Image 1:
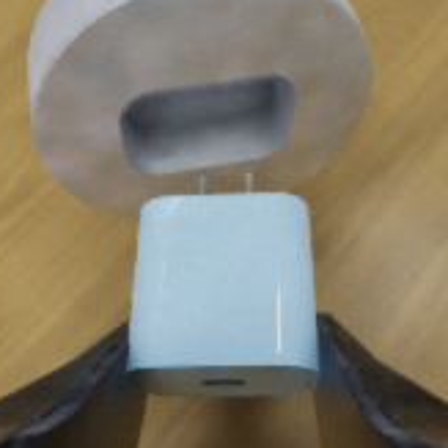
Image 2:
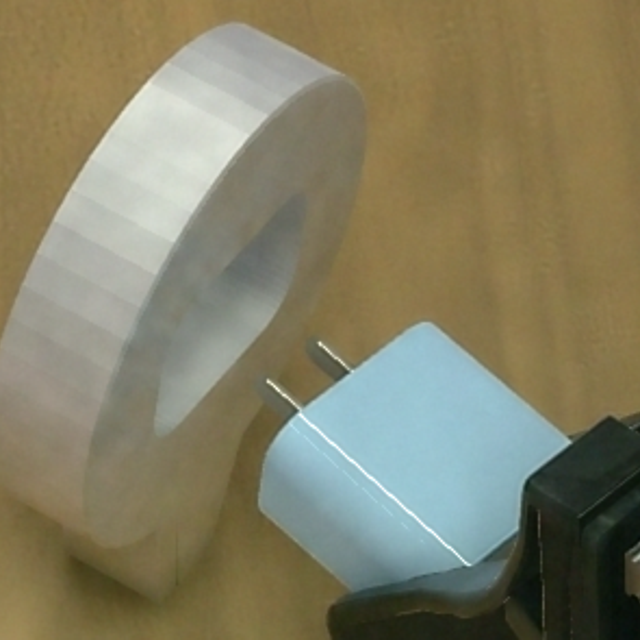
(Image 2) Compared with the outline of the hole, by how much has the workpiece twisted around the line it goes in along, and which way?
Anticlockwise, 6°.
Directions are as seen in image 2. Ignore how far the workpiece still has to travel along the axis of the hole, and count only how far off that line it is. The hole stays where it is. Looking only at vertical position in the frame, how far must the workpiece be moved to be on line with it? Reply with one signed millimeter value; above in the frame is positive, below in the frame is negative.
+3 mm
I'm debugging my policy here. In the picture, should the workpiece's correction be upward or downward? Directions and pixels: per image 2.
Upward
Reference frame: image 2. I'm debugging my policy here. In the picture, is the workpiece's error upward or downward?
Downward
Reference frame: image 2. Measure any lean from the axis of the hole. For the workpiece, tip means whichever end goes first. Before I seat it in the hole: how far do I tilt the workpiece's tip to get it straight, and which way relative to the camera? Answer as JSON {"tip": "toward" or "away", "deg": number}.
{"tip": "toward", "deg": 6}
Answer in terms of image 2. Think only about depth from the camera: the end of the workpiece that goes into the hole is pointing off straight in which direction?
Away from the camera
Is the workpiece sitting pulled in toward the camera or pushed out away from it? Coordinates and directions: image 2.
Pushed out away from the camera, 7 mm.
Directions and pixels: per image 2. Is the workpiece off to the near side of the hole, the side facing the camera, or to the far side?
far
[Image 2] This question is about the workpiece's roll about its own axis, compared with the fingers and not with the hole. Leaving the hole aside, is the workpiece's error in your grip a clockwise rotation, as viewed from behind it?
No
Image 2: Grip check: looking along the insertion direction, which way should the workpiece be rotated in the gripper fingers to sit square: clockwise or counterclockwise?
Clockwise
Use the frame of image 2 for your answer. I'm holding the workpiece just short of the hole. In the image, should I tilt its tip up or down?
Down
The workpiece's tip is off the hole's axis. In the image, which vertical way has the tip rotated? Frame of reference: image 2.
Up
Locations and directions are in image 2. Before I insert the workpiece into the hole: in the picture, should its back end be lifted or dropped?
Lifted
